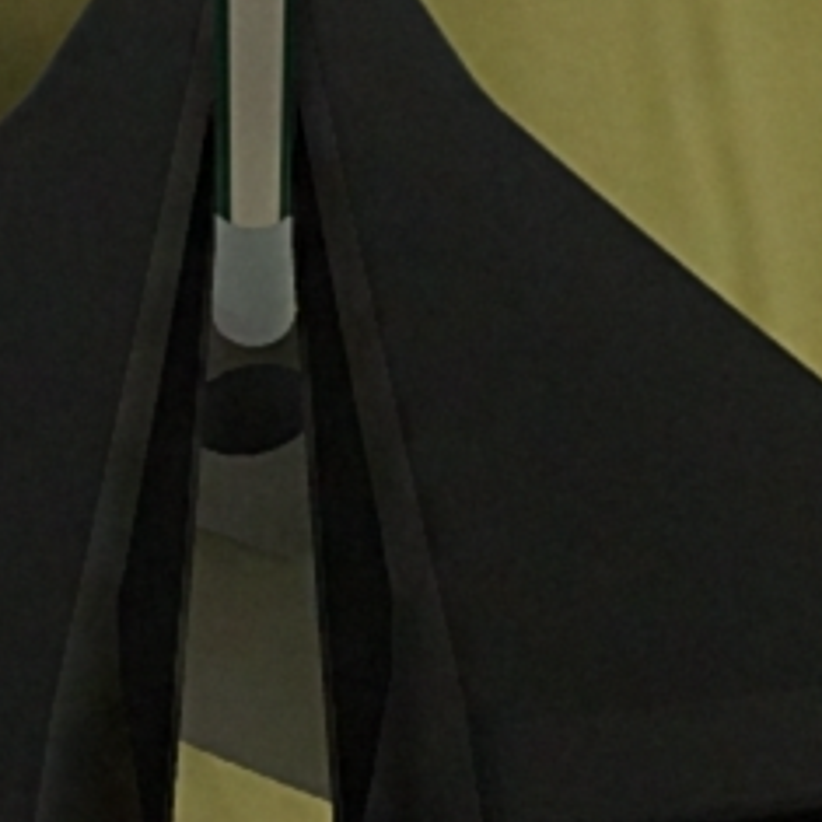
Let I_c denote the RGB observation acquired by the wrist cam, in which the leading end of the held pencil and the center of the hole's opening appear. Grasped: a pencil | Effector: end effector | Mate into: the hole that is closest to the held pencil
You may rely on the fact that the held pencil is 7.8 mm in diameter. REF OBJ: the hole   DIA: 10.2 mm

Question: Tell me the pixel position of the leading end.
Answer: [253, 316]

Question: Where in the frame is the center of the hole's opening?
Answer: [251, 408]

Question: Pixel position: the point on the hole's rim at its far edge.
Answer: [238, 366]

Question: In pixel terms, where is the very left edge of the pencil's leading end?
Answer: [213, 324]

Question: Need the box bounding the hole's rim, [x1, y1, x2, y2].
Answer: [185, 363, 318, 456]

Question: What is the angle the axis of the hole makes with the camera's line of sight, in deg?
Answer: 44°

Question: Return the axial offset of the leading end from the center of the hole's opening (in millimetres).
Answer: 2 mm

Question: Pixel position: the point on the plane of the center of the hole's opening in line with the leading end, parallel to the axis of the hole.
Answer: [257, 331]

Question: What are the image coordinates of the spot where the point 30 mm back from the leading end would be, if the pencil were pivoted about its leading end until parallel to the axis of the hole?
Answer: [168, 29]

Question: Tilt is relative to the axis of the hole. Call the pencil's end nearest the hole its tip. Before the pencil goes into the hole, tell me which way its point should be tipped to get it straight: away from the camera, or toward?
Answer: Toward

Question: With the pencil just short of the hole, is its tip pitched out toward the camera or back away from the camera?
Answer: Back away from the camera

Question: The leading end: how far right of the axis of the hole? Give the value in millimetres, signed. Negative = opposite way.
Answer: 2

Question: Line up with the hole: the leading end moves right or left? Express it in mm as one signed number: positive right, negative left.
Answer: -2

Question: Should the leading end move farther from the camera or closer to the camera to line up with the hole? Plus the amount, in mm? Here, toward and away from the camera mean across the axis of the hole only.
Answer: Closer, 9 mm

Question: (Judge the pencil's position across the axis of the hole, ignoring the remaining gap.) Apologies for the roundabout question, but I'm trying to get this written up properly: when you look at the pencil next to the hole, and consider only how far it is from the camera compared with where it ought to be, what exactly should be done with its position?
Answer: Move it closer to the camera

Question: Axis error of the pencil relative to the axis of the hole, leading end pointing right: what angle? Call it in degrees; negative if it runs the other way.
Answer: -9

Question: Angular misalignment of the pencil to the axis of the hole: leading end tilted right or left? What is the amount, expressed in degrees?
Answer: Left, 9°

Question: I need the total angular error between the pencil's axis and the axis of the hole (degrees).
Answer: 18°
